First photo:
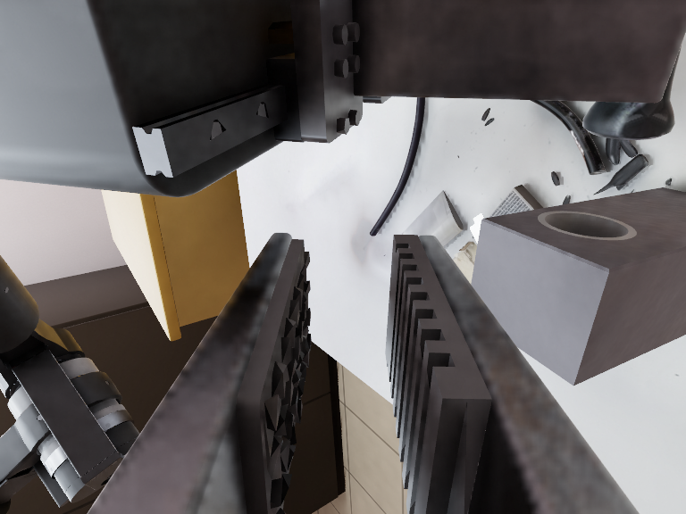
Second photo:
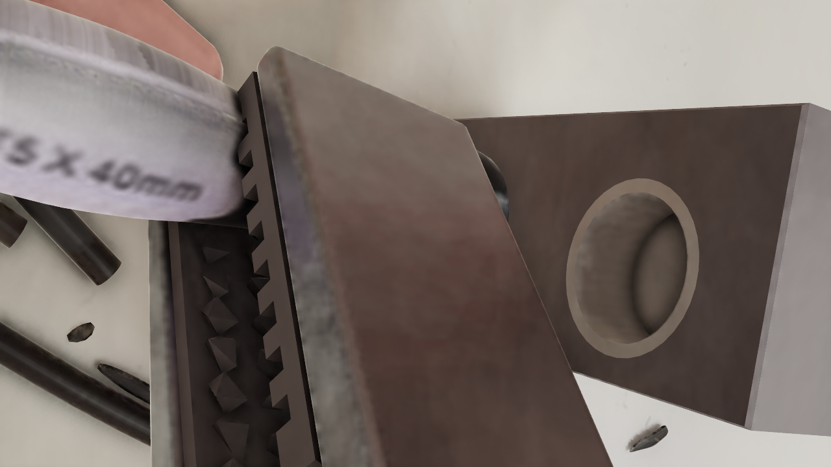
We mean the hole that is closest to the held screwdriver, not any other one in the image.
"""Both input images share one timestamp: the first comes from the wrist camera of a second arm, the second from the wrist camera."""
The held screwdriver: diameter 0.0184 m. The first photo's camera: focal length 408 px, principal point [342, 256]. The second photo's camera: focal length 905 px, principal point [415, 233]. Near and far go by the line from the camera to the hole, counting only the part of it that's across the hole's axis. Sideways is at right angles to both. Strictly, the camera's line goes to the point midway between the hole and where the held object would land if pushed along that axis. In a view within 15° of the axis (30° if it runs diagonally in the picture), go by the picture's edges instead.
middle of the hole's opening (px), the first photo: [584, 224]
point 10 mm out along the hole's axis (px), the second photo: [567, 255]
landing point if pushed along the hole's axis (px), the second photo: [606, 256]
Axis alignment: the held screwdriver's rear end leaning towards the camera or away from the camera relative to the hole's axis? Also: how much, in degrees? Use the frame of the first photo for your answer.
towards, 8.4°
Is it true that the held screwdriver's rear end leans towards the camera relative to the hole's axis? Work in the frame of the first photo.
yes
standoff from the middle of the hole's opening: 23.0 mm
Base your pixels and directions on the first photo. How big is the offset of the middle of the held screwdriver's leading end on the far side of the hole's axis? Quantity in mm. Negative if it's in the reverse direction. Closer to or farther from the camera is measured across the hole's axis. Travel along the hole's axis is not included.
+3.1
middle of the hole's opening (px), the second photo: [627, 267]
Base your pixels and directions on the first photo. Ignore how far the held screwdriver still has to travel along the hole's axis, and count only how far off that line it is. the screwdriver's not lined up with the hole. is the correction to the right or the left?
to the left
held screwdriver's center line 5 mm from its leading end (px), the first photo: [629, 111]
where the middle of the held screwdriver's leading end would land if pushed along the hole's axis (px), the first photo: [598, 223]
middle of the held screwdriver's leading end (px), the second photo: [461, 227]
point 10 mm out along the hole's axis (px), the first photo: [595, 186]
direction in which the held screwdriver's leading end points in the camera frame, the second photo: [0.75, 0.20, 0.62]
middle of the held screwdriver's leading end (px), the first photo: [623, 132]
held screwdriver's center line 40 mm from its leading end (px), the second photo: [136, 135]
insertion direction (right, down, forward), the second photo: [0.84, 0.16, 0.51]
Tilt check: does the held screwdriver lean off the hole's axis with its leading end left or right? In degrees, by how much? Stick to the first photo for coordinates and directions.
right, 1.1°
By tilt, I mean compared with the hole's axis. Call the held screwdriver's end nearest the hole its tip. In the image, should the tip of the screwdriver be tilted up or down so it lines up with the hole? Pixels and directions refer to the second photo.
up
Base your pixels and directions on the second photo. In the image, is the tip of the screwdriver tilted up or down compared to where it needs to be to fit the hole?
down
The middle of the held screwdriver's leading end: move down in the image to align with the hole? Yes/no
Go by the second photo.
yes
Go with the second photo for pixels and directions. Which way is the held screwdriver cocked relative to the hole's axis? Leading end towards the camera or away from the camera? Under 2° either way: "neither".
away
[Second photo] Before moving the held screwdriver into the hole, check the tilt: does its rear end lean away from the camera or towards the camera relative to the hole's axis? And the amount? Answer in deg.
towards, 7.7°
